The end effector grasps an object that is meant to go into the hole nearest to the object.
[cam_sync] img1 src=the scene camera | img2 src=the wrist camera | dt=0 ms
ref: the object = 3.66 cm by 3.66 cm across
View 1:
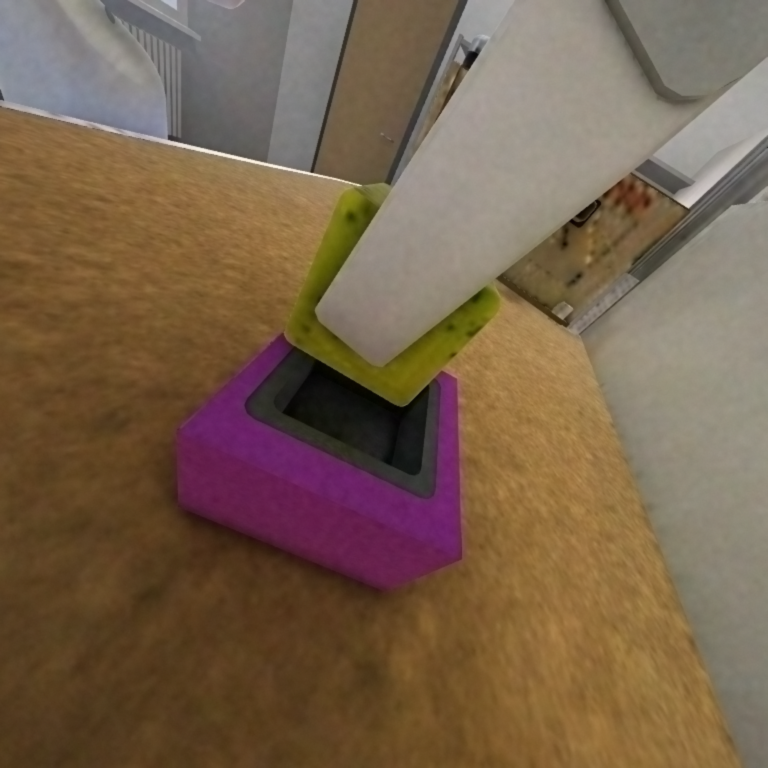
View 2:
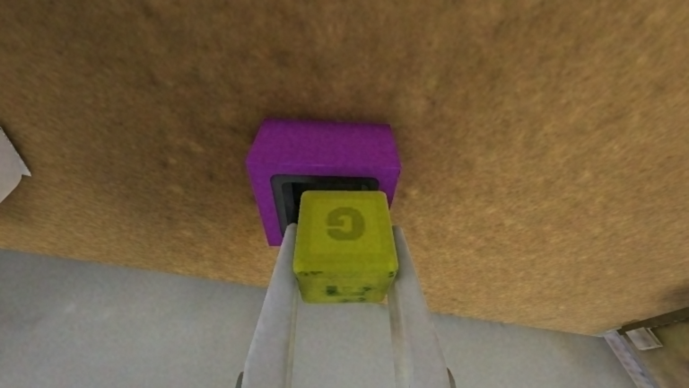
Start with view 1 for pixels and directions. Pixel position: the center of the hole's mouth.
[367, 391]
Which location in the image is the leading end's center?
[360, 344]
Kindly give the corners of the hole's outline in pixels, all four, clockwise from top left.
[329, 327], [430, 383], [420, 479], [267, 405]
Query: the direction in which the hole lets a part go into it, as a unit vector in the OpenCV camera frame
[-0.45, 0.65, 0.61]
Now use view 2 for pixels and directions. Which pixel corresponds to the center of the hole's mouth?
[325, 212]
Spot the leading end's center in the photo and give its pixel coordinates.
[342, 213]
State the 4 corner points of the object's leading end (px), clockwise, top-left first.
[301, 188], [385, 188], [375, 233], [308, 233]
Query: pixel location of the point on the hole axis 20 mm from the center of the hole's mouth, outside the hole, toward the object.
[323, 244]
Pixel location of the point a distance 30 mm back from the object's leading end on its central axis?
[344, 273]
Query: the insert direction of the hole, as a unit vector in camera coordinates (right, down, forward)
[-0.01, -0.71, 0.71]
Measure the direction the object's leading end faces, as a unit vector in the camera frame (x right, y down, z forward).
[-0.02, -0.76, 0.65]
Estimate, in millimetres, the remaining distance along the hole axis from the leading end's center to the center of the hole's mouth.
8 mm
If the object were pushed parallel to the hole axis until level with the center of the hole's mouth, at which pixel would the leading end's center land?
[342, 201]
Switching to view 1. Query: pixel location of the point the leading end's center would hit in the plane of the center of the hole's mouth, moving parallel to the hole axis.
[350, 362]
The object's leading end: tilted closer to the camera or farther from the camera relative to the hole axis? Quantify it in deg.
closer, 1°
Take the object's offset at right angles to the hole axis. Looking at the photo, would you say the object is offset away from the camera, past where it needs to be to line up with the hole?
Yes
